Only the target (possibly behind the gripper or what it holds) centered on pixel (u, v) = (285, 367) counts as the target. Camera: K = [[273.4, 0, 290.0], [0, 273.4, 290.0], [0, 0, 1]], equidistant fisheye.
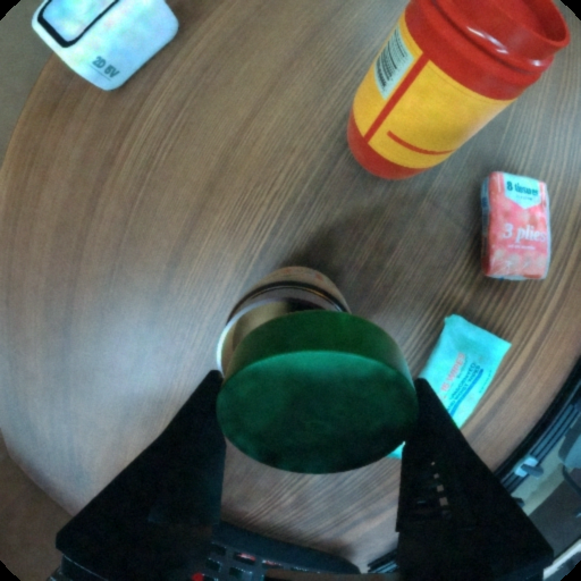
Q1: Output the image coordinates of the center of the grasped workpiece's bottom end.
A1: [317, 387]

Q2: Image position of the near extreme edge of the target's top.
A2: [289, 297]

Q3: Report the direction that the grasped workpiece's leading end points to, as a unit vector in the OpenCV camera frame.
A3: [0.09, -0.42, 0.90]

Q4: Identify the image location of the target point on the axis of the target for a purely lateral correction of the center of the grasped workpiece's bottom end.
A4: [282, 381]

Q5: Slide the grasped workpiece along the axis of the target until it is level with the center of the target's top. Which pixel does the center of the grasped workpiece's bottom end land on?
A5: [317, 372]

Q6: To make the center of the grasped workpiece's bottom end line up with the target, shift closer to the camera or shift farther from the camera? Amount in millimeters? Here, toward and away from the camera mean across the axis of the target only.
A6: 2 mm closer

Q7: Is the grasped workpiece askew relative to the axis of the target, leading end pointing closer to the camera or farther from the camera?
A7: Closer

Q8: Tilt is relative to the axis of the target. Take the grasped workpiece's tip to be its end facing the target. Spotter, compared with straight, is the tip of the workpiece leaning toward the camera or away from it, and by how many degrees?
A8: Toward the camera, 13.8°
